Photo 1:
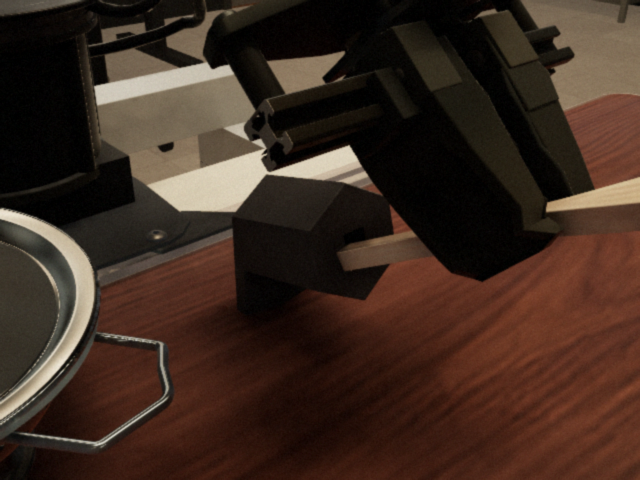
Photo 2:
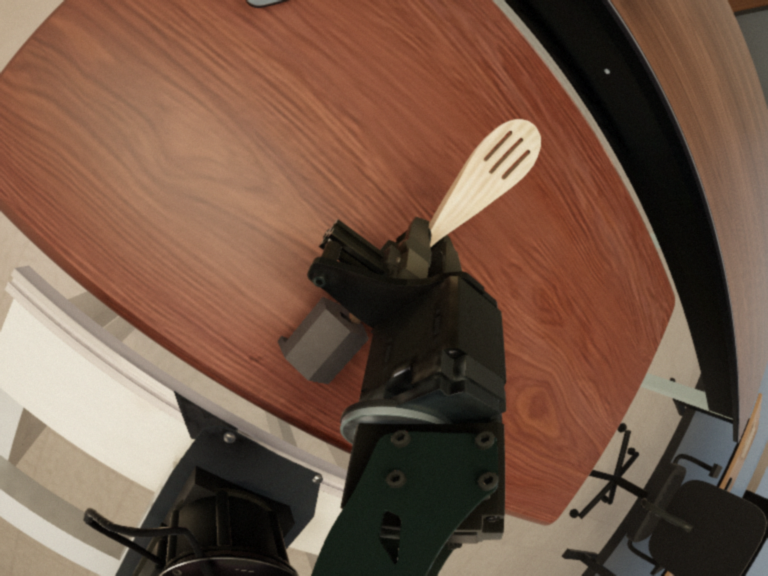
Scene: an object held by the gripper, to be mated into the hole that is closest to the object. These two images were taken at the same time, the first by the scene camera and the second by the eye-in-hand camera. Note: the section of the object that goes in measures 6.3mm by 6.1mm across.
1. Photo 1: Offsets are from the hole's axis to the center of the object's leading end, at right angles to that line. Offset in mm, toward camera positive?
3.7 mm
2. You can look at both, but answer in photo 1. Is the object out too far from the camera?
No
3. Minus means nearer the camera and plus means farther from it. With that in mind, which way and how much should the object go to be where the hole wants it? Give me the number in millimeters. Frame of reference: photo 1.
+3.7 mm
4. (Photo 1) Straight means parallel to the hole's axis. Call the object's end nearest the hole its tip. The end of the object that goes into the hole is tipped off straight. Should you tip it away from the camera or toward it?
toward
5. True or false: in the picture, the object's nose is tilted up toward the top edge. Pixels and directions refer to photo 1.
False
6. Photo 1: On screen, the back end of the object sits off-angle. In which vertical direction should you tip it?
Down
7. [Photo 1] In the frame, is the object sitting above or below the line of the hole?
Below
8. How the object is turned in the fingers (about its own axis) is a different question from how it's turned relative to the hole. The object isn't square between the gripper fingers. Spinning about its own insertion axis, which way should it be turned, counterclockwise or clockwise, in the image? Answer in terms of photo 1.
clockwise
